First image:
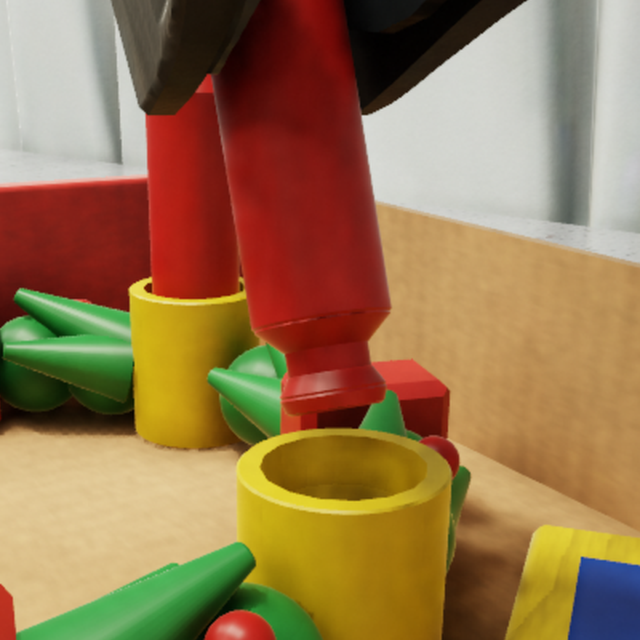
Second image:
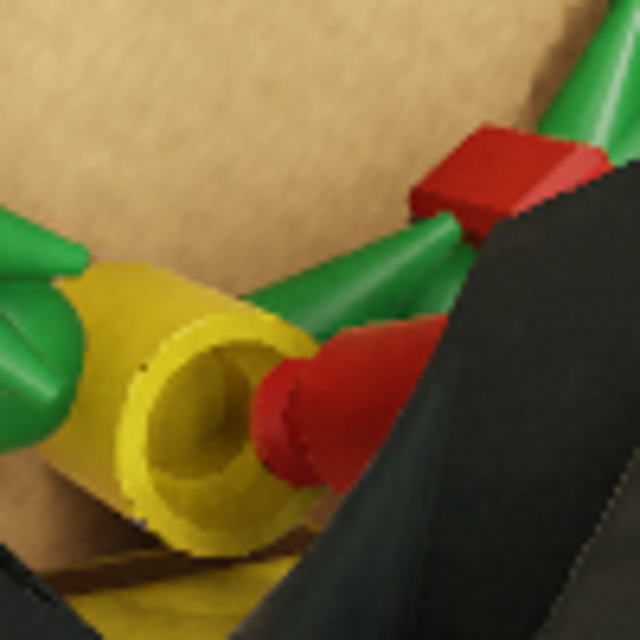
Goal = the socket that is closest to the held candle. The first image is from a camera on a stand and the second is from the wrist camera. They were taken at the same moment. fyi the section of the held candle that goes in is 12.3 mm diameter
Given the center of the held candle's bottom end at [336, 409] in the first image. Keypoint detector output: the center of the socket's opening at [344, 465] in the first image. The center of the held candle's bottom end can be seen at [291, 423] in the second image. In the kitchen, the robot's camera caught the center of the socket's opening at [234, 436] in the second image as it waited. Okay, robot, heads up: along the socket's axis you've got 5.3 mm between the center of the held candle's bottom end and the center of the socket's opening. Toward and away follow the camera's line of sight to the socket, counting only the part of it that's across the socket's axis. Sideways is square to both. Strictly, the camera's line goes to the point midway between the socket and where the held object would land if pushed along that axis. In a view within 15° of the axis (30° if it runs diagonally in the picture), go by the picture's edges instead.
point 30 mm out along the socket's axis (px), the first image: [351, 193]
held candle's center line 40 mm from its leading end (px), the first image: [280, 58]
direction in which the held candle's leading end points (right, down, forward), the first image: [0.16, 0.99, 0.02]
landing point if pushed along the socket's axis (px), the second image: [265, 410]
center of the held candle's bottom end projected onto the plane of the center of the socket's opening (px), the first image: [335, 452]
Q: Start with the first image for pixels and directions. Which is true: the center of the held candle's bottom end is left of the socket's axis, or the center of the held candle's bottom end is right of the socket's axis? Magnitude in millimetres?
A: left, 1.1 mm
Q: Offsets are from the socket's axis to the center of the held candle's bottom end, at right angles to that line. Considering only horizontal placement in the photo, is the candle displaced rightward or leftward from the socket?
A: It's displaced leftward.
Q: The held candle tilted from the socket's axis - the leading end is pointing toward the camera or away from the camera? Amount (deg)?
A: toward, 19°
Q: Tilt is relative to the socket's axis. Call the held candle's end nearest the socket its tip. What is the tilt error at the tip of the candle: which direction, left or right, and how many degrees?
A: Right, 10°
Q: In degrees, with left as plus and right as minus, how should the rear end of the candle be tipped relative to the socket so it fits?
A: -10°
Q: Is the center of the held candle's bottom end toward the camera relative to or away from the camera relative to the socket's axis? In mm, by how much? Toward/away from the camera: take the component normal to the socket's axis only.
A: away, 3.8 mm
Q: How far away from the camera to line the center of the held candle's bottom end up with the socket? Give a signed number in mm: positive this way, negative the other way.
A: -3.8
